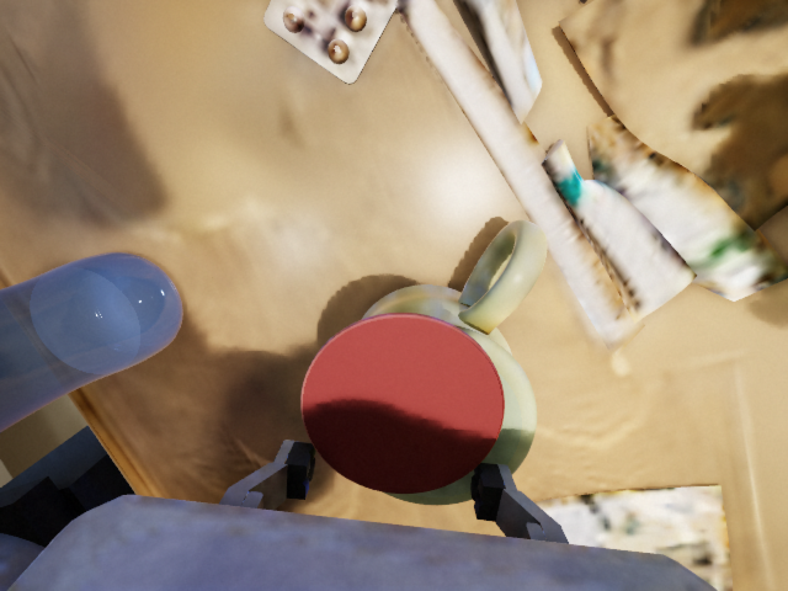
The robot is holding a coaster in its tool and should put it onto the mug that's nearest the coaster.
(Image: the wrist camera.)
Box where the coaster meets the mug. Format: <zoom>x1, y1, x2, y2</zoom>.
<zoom>150, 120, 620, 590</zoom>
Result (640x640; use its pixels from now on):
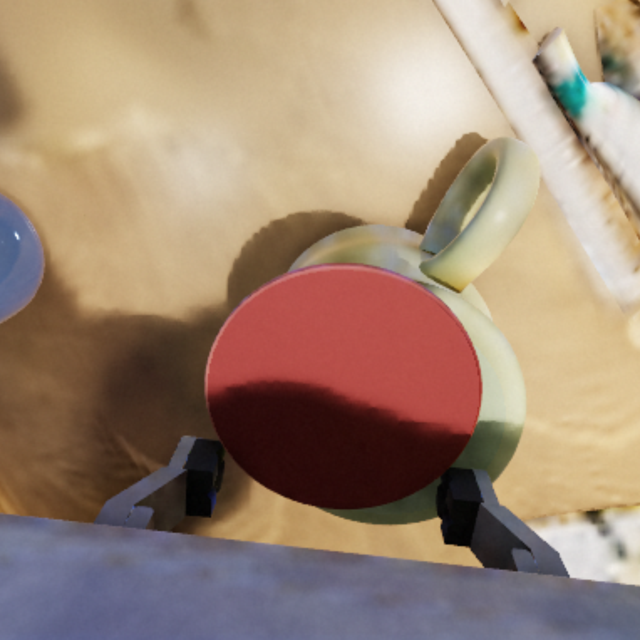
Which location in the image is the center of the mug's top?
(385, 419)
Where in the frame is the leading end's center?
(342, 390)
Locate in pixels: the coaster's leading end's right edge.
(479, 388)
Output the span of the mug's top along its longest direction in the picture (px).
269
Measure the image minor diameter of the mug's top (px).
230
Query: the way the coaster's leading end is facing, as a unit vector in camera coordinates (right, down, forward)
[0.03, -0.27, 0.96]
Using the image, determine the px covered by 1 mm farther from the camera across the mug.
2.5
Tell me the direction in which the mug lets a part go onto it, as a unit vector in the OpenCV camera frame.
[0.05, -0.27, 0.96]
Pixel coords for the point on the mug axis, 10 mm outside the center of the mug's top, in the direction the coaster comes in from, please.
(387, 438)
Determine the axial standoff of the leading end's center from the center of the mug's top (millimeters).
7.2
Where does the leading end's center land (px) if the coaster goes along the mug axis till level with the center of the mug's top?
(343, 378)
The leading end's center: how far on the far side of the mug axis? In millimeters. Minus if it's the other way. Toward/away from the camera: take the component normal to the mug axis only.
-16.3
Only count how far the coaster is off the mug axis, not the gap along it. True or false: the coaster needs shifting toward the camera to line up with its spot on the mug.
False
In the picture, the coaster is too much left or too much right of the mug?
Too much left
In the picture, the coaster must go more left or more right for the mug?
More right
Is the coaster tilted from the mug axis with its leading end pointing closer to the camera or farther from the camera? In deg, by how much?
0 deg
